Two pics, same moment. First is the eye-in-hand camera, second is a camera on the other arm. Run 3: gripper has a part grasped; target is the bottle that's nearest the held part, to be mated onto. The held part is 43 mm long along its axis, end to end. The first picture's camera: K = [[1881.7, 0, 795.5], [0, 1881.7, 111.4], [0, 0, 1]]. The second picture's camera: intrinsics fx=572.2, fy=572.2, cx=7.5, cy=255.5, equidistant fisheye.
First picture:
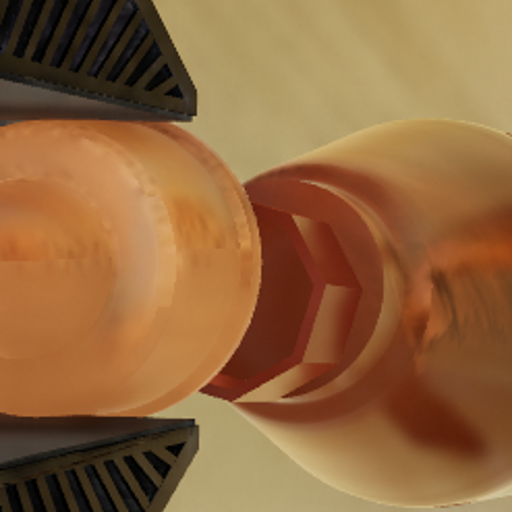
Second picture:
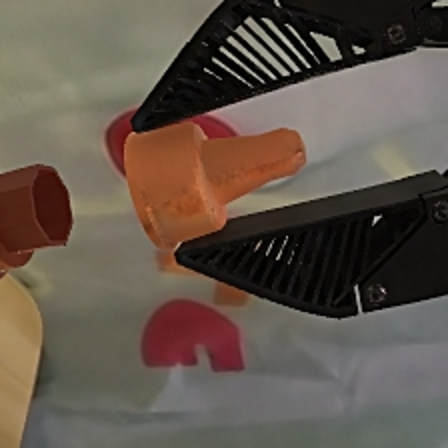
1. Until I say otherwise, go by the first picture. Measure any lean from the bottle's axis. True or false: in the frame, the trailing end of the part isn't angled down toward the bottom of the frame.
False
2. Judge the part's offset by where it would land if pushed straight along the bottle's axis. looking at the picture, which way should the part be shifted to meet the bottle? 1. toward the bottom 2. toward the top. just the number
1
